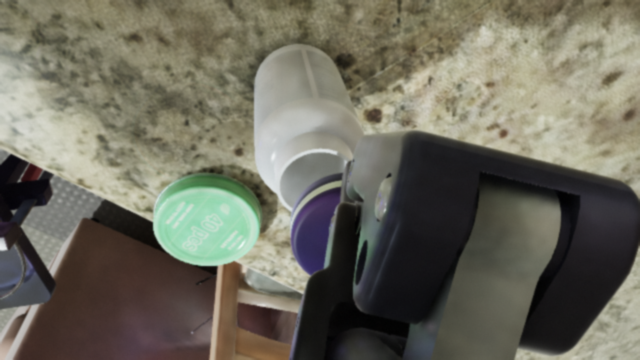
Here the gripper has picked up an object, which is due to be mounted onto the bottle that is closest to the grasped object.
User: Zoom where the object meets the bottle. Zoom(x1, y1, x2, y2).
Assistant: zoom(230, 60, 470, 300)
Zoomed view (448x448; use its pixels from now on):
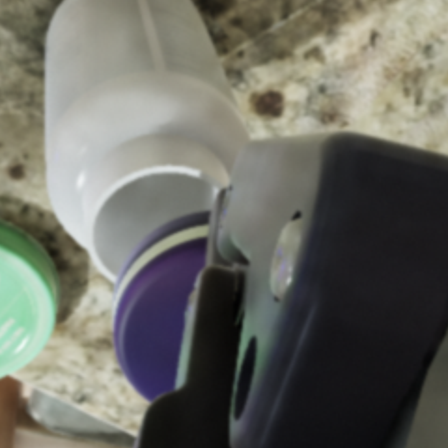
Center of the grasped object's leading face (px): (213, 299)
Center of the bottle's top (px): (163, 233)
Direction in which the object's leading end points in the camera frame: [-0.06, -0.45, 0.89]
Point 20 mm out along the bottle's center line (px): (175, 291)
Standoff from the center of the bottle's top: 21.8 mm
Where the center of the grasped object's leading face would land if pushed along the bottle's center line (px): (197, 236)

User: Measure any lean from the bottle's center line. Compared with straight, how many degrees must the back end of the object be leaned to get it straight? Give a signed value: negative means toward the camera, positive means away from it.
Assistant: +8°

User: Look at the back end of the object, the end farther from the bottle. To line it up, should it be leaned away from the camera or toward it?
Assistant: Away

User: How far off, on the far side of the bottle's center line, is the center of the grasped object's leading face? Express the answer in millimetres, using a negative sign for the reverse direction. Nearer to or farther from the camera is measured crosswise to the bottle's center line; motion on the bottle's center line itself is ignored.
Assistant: 2.8

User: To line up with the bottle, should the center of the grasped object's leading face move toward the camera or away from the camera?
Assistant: Toward

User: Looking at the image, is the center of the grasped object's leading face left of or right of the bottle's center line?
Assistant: Right

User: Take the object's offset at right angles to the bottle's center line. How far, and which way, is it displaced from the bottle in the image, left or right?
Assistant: 7.0 mm right
